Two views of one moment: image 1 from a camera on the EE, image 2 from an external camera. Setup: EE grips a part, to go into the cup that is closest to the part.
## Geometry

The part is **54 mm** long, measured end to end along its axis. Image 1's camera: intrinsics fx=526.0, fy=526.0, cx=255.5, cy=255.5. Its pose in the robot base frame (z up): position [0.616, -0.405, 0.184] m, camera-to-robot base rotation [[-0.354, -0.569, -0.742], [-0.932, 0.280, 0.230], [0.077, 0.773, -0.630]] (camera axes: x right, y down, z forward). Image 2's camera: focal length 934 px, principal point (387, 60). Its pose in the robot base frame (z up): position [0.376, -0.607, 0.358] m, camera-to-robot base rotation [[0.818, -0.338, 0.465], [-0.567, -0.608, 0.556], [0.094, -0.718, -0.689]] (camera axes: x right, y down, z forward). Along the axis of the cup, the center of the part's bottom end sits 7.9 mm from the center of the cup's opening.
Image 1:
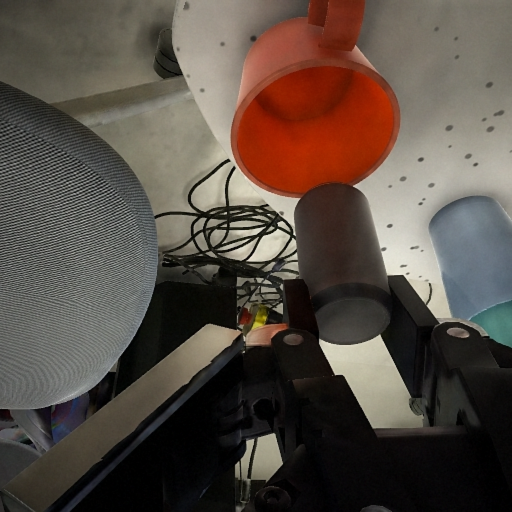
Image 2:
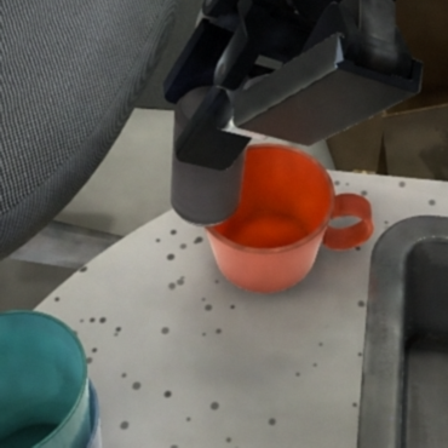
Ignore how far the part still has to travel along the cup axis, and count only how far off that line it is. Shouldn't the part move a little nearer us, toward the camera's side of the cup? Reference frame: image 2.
No
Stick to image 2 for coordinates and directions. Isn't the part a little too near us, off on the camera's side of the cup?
Yes
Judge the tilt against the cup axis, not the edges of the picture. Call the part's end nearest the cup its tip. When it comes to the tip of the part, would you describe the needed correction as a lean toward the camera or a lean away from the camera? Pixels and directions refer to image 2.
Away
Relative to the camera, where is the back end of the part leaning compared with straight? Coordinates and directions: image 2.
Away from the camera
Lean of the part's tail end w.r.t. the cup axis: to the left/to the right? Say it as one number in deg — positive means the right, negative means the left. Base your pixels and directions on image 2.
+5
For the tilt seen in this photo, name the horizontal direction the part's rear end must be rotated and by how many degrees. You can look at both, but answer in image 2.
Left, 5°
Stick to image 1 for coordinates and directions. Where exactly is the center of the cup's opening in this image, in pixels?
(315, 138)
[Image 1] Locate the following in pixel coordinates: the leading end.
(330, 207)
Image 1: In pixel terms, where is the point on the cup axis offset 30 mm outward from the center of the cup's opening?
(330, 200)
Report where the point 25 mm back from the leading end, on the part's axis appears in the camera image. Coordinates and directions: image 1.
(338, 254)
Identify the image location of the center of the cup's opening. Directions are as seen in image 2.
(266, 194)
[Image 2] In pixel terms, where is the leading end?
(205, 204)
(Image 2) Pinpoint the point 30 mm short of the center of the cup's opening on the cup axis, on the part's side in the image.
(267, 148)
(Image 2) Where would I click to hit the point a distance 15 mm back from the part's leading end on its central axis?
(207, 178)
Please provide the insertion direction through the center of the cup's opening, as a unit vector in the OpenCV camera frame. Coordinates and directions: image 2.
[-0.09, 0.72, 0.69]
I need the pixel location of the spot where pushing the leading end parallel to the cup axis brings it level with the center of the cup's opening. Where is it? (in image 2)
(205, 216)
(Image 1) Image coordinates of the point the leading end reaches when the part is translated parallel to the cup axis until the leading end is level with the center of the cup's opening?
(327, 192)
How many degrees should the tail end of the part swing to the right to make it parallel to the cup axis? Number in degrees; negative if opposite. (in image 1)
+2
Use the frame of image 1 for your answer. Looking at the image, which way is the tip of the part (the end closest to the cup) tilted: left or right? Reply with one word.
right
